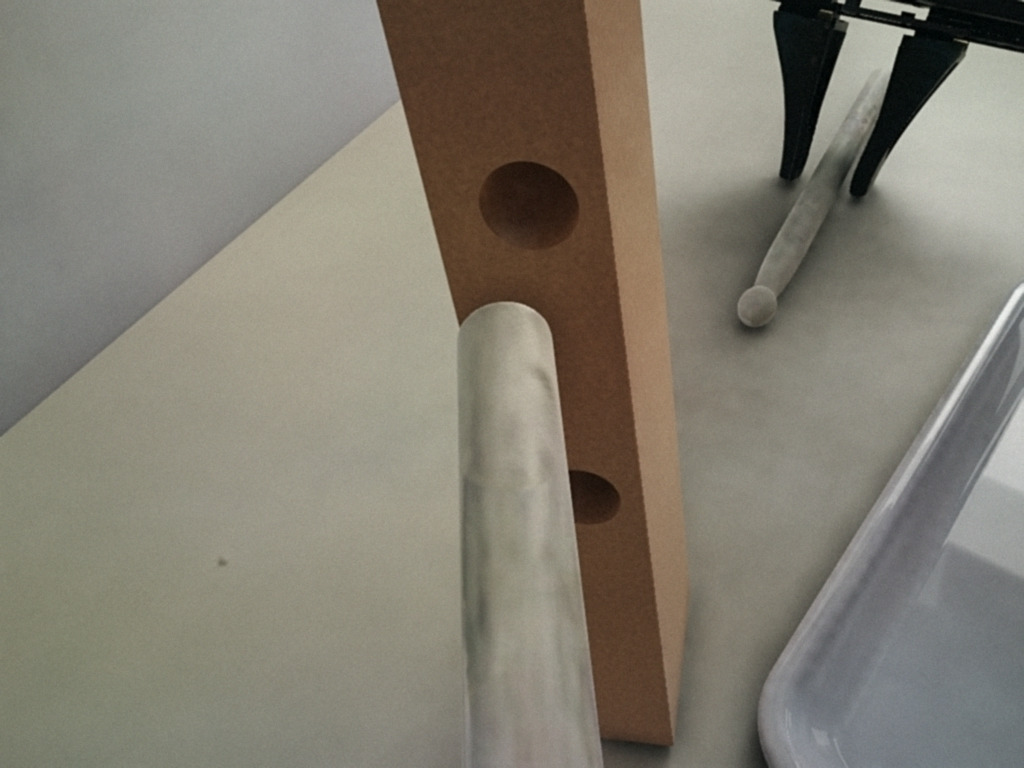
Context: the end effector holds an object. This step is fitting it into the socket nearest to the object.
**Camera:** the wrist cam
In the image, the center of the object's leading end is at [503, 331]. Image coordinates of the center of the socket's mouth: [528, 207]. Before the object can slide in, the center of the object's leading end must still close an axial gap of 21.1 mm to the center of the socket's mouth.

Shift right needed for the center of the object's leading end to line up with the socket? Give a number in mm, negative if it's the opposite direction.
-3.1
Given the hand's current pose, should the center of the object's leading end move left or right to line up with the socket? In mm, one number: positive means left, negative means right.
+3.1
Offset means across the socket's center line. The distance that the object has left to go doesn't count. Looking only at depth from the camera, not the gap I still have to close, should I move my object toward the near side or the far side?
Toward the near side.
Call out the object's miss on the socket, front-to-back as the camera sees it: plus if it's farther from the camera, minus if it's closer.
+8.6 mm
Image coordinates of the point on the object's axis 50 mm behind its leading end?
[521, 610]
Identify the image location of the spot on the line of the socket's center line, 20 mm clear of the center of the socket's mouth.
[501, 278]
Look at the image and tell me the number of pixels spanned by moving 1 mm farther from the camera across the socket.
5.2
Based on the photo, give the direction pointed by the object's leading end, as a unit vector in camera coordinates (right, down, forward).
[-0.05, -0.69, 0.72]
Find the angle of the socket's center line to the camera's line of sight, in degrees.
34°
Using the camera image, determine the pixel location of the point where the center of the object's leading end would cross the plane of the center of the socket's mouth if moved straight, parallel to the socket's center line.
[531, 253]
